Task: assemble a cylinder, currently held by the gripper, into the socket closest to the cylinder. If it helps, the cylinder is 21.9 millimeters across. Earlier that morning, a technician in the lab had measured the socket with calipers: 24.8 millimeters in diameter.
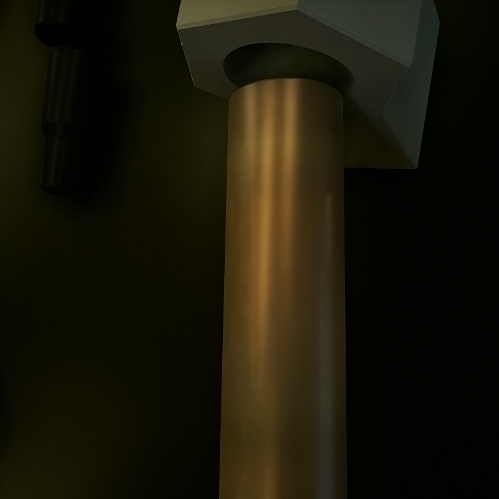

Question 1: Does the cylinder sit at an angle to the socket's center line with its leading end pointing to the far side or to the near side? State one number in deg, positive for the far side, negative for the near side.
3
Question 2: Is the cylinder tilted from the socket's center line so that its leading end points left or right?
Left
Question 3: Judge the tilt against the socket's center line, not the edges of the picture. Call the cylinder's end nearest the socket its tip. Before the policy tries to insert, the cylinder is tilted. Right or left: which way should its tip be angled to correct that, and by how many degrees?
Right, 9 degrees
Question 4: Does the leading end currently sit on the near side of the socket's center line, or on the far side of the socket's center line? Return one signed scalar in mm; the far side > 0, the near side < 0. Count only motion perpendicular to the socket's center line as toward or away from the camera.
4.1
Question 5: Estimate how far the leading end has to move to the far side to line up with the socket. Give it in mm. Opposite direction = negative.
-4.1
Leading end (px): [285, 104]
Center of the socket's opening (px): [288, 78]
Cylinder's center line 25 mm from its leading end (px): [284, 231]
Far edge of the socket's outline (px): [283, 104]
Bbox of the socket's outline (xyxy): [222, 43, 355, 106]
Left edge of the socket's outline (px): [222, 66]
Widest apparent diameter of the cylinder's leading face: 114 px
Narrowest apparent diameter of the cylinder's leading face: 50 px
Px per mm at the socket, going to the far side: 2.4
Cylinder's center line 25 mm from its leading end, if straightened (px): [262, 229]
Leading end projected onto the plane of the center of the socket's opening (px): [288, 88]
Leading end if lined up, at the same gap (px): [285, 95]
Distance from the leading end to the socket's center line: 4.1 mm
